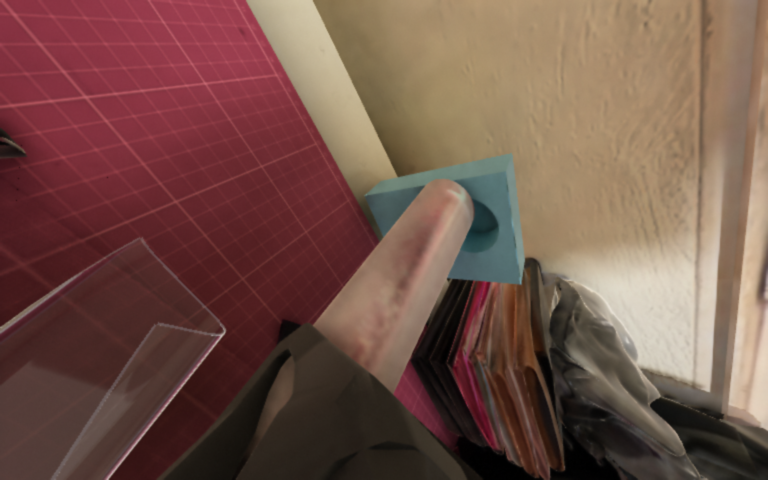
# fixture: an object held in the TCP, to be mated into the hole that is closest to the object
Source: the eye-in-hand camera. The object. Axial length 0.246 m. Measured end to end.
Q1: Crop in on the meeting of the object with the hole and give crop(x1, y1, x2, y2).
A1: crop(270, 90, 570, 390)
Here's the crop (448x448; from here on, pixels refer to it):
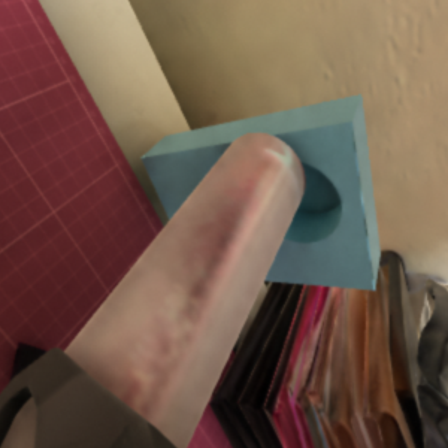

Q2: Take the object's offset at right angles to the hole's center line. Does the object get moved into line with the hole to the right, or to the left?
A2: right

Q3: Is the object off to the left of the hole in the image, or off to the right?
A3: It's off to the left.

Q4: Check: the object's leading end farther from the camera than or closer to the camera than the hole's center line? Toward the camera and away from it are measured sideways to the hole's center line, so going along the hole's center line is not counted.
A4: closer

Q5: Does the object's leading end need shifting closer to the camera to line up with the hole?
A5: no

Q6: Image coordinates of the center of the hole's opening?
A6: (294, 204)

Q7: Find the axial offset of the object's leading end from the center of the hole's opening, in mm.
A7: 2

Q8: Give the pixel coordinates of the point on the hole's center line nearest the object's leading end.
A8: (292, 206)

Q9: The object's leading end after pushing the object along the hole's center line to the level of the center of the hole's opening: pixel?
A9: (265, 173)
